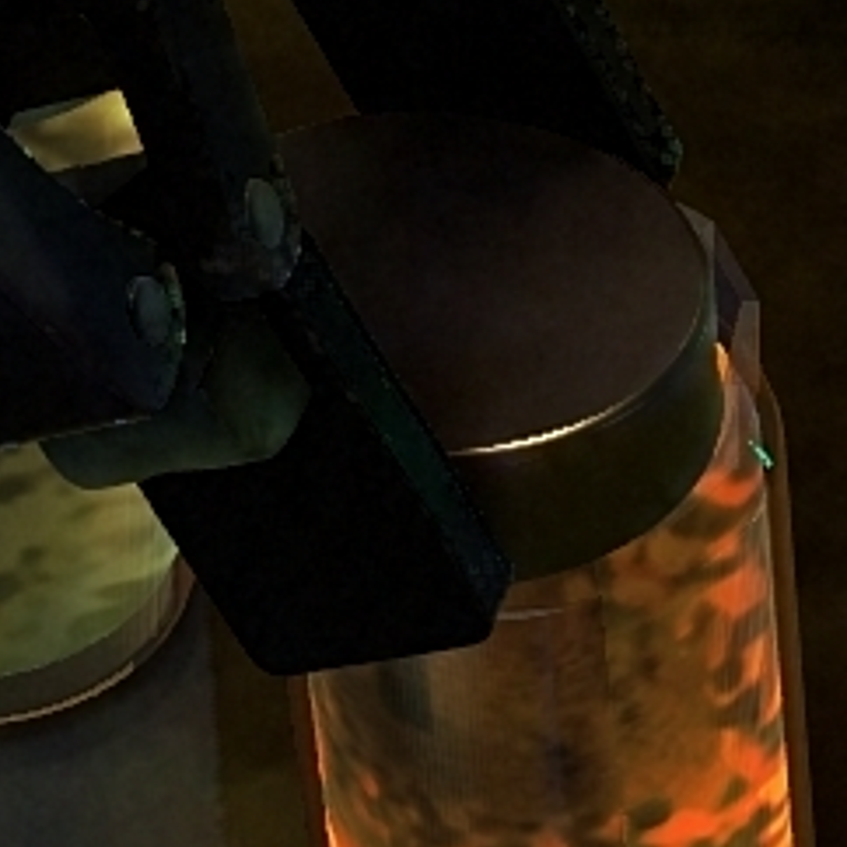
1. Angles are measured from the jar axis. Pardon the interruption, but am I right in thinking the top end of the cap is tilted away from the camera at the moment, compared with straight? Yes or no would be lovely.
Yes

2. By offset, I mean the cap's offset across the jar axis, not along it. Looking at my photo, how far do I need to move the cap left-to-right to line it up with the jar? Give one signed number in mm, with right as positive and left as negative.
+6.4 mm

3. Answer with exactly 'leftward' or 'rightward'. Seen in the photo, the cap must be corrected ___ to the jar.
rightward

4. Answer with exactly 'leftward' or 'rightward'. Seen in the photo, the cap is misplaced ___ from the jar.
leftward

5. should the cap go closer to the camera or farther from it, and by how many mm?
farther from the camera, 13.7 mm
